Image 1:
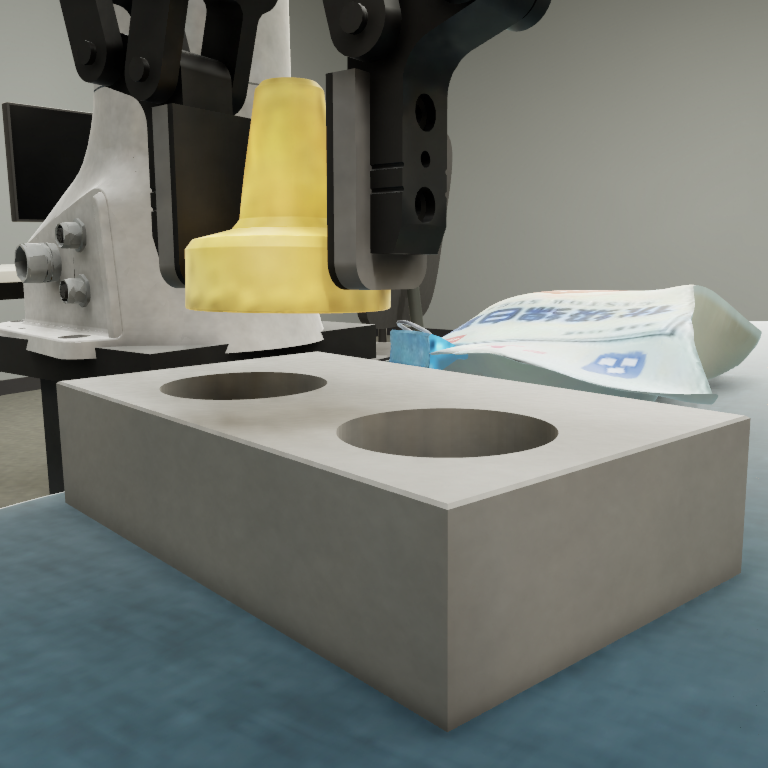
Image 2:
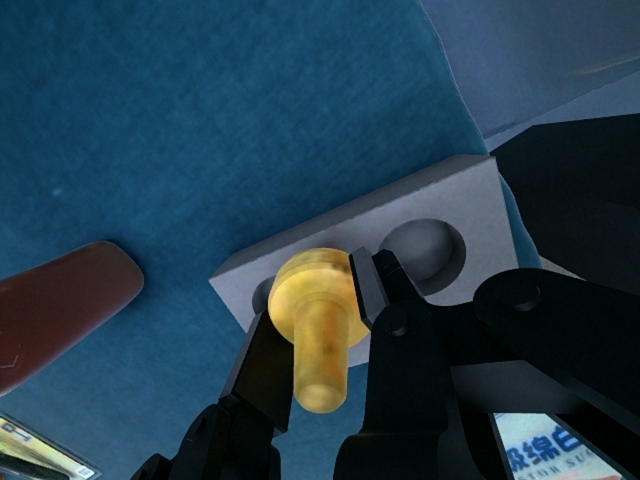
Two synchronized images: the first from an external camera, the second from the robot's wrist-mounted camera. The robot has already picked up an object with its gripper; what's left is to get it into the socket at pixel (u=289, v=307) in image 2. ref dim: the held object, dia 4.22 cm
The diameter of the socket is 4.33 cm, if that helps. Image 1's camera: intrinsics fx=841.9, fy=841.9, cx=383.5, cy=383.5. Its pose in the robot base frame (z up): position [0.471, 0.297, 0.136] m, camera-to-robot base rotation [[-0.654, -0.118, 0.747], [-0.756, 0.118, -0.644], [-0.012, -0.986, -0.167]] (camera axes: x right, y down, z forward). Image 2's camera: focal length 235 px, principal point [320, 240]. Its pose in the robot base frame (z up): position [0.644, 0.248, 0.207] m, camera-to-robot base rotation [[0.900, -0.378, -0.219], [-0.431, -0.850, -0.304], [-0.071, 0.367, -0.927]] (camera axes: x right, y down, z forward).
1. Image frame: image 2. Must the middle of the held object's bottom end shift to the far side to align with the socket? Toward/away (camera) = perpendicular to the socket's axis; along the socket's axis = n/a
yes

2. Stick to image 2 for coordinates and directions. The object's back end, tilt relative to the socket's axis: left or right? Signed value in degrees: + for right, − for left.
1.0

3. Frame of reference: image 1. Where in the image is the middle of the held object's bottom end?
[289, 310]

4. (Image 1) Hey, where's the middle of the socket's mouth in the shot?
[446, 429]

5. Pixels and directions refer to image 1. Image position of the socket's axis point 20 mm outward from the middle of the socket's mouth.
[446, 327]

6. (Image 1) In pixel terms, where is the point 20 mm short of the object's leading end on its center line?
[286, 211]

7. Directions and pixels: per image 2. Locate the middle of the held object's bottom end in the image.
[323, 291]

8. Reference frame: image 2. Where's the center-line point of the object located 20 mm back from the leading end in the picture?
[321, 324]

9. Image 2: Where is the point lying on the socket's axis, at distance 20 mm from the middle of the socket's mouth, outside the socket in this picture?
[281, 333]

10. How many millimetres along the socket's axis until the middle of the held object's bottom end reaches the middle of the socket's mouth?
22.7 mm

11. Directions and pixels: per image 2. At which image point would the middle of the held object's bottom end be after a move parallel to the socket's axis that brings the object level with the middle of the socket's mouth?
[325, 266]

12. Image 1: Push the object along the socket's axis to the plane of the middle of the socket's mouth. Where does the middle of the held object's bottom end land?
[292, 418]
